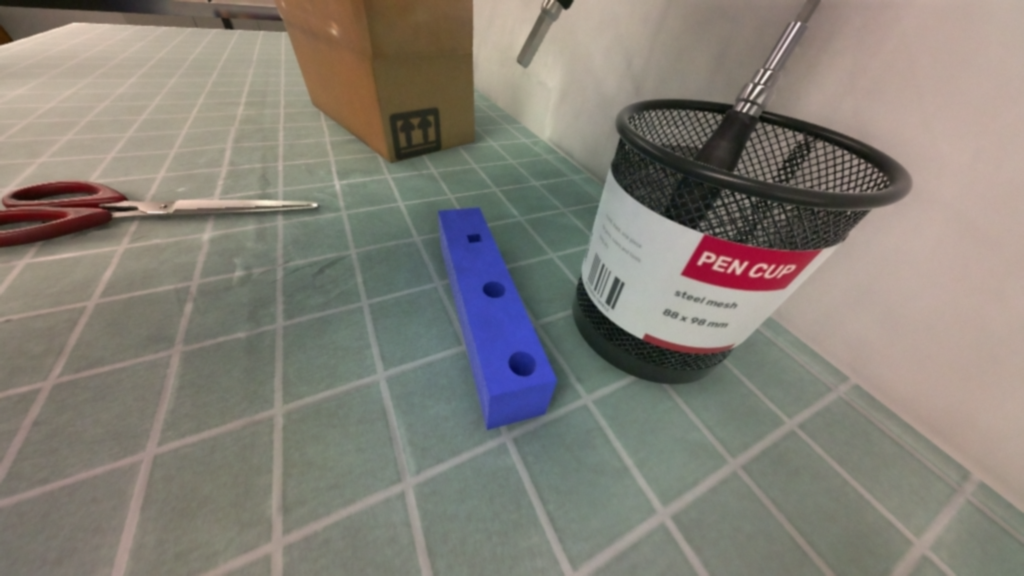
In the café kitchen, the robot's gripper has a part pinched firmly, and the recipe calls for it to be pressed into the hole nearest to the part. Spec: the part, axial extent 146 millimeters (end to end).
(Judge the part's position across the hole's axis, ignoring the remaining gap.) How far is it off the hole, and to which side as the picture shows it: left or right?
3 mm to the right

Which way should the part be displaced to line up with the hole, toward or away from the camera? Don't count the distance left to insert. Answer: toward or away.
toward

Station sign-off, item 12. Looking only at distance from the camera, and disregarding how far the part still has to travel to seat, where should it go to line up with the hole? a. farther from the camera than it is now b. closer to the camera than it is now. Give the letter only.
b

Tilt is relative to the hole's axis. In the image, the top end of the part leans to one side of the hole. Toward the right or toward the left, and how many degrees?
Toward the right, 27°

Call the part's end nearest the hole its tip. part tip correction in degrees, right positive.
27

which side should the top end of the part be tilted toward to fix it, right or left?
left
